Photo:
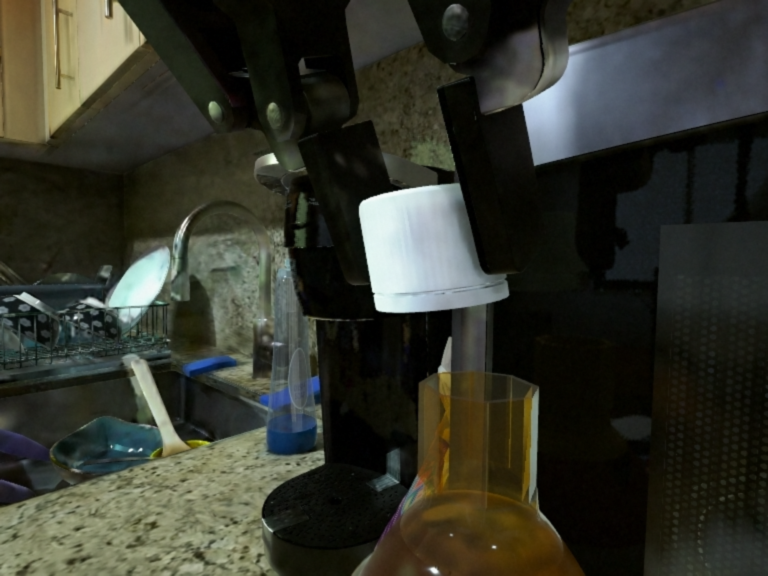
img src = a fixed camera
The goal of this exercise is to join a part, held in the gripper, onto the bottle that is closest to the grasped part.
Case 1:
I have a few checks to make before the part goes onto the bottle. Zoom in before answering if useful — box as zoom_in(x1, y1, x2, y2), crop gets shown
zoom_in(310, 140, 640, 470)
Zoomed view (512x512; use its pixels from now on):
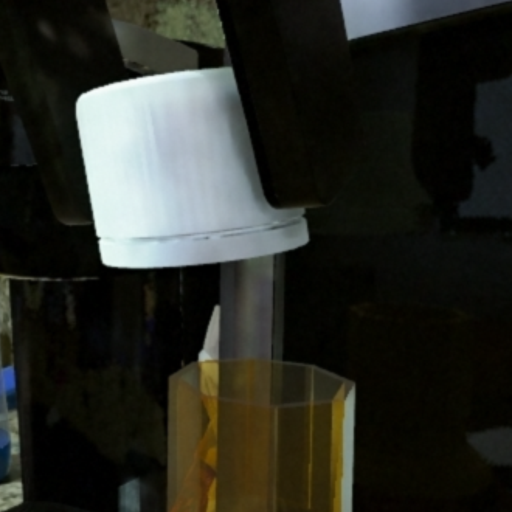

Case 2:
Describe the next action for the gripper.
Swing the part's top 7 degrees right and 3 degrees to the far side, pivoting on its leading end. Shift the part 8.5 mm right and 5.5 mm to the near side. Then guide it straight on.

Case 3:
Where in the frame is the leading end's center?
(203, 250)

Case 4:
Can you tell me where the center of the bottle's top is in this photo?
(260, 379)

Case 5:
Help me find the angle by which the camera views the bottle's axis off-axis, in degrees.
75

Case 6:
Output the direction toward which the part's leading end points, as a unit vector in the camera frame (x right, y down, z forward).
[0.12, 0.99, 0.09]

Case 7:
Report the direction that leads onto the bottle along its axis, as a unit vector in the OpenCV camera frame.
[-0.01, 1.00, 0.05]

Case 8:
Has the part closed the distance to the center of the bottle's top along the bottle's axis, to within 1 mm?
no

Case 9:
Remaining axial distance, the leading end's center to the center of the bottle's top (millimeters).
17.7 mm

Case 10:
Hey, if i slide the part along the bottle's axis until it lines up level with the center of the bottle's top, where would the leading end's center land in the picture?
(202, 366)

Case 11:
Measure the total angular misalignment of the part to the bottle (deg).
8

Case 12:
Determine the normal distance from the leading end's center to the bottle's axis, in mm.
10.1
